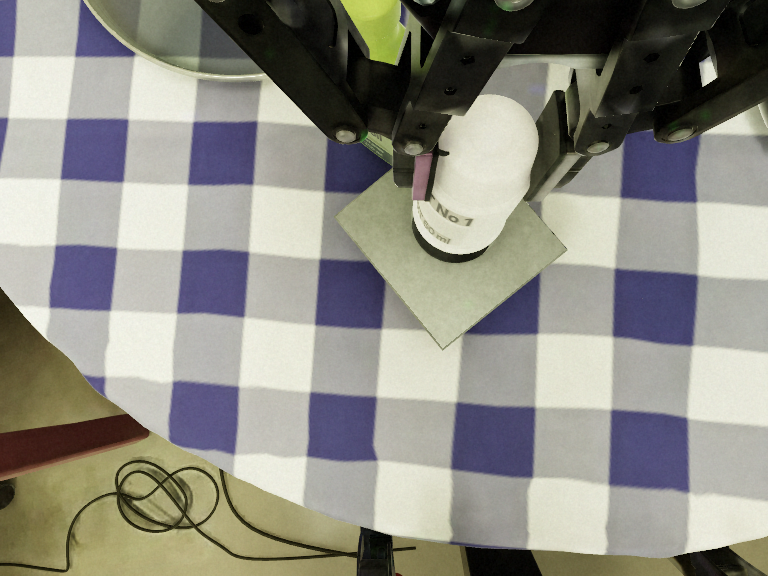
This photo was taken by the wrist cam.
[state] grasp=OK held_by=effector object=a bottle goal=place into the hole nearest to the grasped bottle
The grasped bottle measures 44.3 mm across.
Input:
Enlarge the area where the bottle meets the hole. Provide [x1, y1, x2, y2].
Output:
[320, 110, 530, 320]
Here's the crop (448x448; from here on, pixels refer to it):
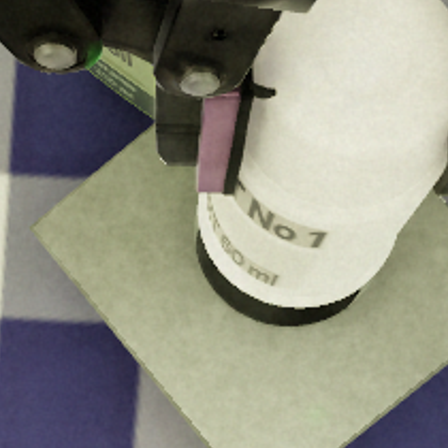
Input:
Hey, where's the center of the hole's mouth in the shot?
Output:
(289, 231)
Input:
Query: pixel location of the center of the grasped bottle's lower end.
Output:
(297, 211)
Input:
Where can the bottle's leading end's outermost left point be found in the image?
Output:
(197, 211)
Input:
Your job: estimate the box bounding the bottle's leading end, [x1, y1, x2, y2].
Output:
[198, 118, 396, 307]
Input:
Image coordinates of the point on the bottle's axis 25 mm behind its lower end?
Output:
(316, 168)
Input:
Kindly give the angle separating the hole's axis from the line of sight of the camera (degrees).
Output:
12.3
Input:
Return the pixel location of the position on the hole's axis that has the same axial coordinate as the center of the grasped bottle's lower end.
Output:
(294, 219)
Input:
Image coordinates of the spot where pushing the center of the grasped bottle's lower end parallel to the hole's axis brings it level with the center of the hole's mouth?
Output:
(292, 223)
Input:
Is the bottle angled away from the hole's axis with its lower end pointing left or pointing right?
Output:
left
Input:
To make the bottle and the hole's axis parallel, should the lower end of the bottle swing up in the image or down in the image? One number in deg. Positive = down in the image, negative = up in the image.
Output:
-6.4
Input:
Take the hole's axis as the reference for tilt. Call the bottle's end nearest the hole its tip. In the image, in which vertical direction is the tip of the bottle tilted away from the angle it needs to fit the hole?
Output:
Down
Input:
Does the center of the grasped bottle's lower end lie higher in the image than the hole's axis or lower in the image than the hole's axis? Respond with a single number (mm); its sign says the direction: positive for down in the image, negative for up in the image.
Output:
-1.9
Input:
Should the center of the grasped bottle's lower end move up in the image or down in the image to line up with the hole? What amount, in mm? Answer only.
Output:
1.9 mm down
